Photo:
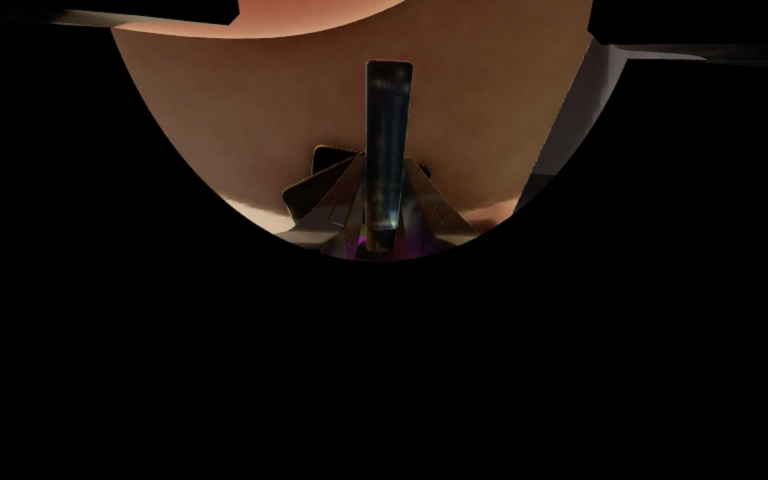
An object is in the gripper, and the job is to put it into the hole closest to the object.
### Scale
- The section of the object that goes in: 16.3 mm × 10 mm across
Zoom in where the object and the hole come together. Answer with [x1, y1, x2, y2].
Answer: [310, 130, 450, 270]
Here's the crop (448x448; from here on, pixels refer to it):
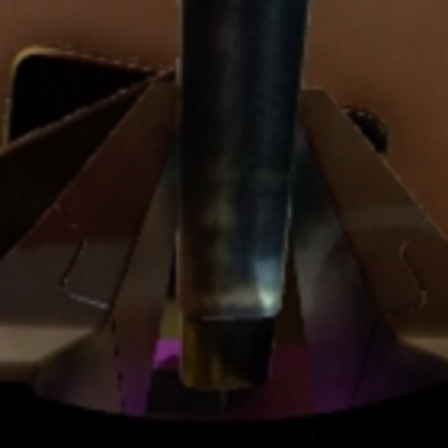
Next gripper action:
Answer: Twist the object 5° clockwise, as seen from its rear end. Shift the object 8.8 mm left and 2.0 mm toward the camera. Then push it straight in.
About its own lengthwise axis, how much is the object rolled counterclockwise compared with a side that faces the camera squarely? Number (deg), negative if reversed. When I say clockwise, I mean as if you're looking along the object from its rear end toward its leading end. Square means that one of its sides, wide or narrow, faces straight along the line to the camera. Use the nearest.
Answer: 5
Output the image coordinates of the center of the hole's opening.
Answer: (176, 391)
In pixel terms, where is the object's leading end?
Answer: (224, 375)
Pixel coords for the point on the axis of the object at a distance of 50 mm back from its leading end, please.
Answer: (237, 112)
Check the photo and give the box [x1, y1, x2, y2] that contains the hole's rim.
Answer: [125, 368, 226, 415]
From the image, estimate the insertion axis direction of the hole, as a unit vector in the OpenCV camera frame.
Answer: [-0.04, 0.77, 0.64]
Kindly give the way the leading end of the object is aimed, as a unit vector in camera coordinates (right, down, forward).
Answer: [-0.05, 0.78, 0.62]
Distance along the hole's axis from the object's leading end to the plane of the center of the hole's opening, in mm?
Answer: 2.4 mm
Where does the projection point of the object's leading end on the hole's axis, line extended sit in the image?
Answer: (176, 381)
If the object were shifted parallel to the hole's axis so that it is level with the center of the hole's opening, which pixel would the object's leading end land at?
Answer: (224, 384)
